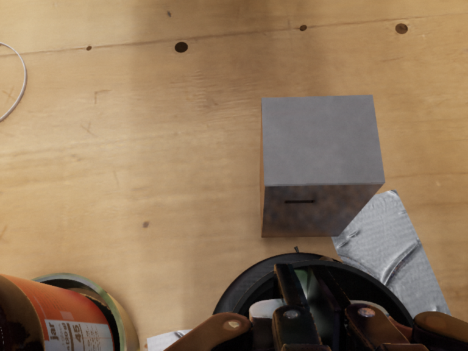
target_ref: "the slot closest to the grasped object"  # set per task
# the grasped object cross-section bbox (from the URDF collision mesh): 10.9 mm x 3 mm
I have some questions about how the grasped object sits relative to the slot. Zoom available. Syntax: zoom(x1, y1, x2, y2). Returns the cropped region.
zoom(230, 180, 340, 290)
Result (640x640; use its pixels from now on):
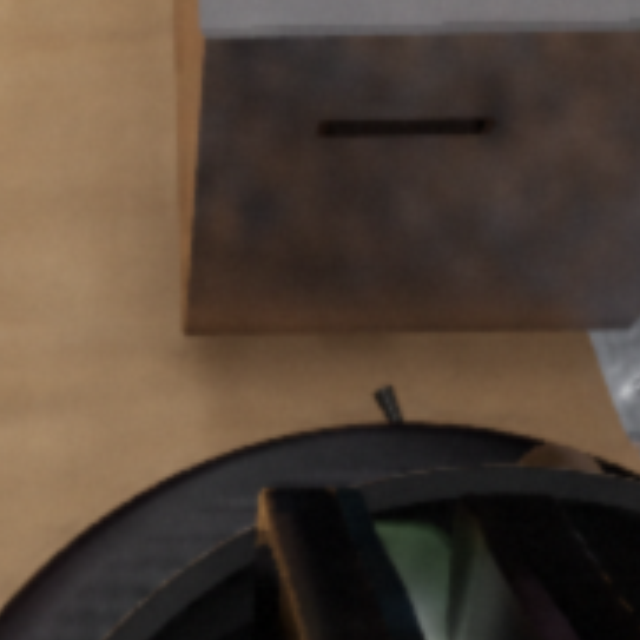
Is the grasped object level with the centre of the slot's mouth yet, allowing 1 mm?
no
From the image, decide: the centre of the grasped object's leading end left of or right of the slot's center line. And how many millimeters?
left, 3 mm
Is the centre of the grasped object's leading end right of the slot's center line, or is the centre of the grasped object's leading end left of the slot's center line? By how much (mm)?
left, 3 mm
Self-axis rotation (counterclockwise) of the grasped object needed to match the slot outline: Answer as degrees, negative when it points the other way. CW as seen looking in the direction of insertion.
3
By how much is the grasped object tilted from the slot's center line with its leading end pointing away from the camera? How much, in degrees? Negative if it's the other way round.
-8
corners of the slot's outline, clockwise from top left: (329, 121), (487, 118), (480, 133), (325, 136)
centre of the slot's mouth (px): (405, 127)
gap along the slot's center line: 28 mm
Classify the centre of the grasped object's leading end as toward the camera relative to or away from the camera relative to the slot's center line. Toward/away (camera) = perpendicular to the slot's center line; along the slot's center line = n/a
away
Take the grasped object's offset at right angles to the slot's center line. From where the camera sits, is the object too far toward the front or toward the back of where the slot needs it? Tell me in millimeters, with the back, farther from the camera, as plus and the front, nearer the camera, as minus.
+5 mm
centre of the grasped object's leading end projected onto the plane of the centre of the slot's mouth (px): (367, 148)
